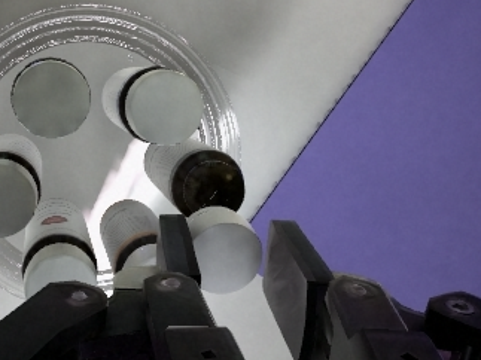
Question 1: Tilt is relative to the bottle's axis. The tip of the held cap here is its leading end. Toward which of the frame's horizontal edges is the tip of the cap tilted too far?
Toward the top edge

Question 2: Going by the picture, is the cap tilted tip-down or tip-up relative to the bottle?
tip-up

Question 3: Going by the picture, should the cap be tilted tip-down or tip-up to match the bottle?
tip-down

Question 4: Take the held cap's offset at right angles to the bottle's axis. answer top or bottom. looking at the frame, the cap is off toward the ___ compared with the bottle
bottom

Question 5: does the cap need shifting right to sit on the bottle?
yes

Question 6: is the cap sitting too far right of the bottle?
no
